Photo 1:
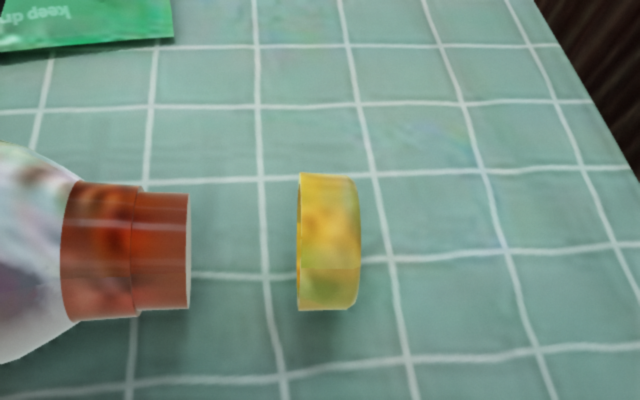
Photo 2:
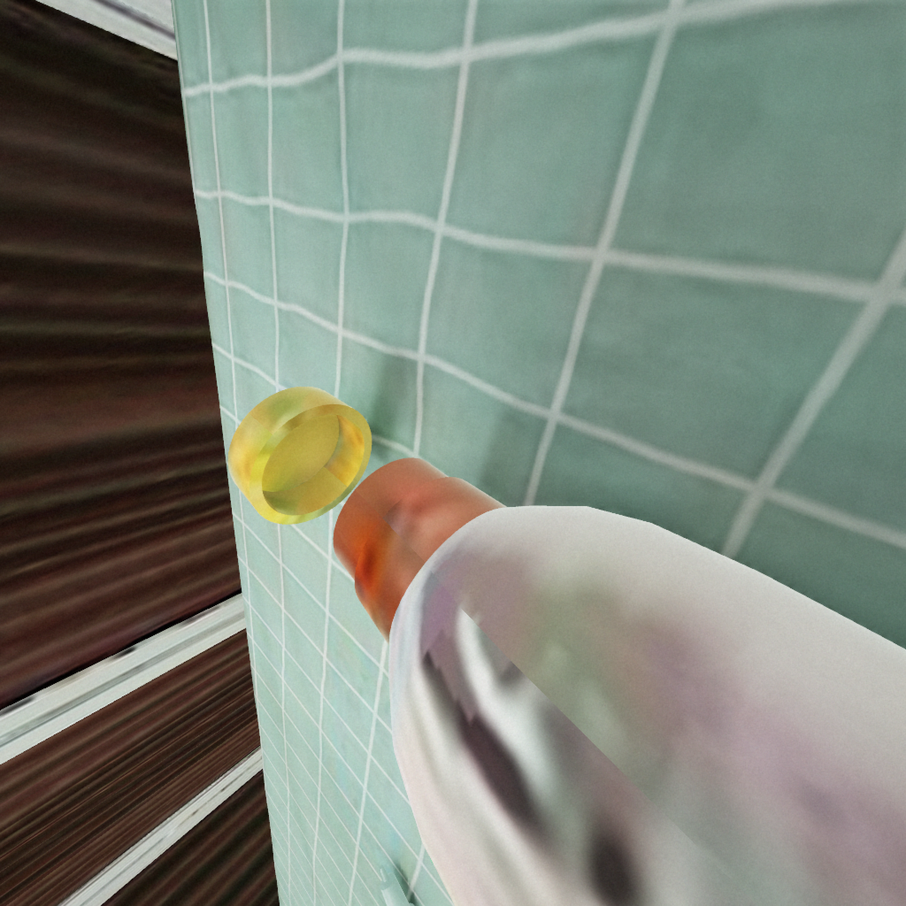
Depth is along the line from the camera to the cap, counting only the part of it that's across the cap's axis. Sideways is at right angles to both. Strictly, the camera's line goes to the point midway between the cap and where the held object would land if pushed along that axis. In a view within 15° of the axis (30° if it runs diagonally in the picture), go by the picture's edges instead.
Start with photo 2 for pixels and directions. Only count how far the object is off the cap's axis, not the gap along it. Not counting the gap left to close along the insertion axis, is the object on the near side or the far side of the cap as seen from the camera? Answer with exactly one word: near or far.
near

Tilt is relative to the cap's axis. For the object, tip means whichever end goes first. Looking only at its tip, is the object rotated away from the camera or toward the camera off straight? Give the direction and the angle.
Away from the camera, 9°

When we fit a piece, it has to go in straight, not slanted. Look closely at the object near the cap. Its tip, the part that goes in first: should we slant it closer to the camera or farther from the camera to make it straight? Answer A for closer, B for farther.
A

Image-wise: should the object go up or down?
Down

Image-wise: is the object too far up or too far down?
Too far up
